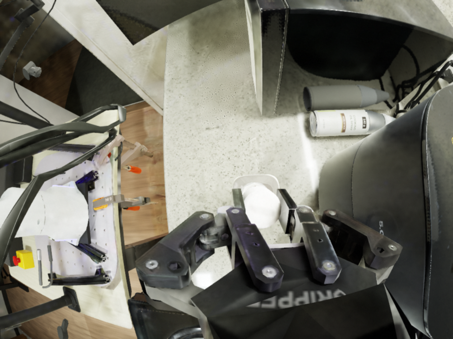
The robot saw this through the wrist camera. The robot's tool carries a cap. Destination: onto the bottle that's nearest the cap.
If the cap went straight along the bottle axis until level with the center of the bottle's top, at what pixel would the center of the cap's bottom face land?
x=258, y=203
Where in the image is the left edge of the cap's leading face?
x=239, y=204
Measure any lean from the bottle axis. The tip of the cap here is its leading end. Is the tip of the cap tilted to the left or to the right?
The tip is tilted to the left.
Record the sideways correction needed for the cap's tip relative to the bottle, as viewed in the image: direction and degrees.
Right, 8°
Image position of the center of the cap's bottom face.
x=258, y=204
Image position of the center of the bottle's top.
x=255, y=196
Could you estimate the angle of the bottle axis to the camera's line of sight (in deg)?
2
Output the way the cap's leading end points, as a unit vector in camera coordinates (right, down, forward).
[0.01, -0.01, 1.00]
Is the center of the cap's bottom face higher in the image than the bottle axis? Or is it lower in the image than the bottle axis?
lower
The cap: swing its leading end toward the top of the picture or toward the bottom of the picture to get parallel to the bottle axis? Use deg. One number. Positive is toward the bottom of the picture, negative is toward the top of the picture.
10
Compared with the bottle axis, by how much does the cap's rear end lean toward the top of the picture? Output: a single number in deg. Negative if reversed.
-10
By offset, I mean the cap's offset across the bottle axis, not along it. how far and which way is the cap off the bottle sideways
2.8 mm right
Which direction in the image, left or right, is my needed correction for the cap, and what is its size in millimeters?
Left, 2.8 mm
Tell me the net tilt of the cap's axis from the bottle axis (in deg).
13
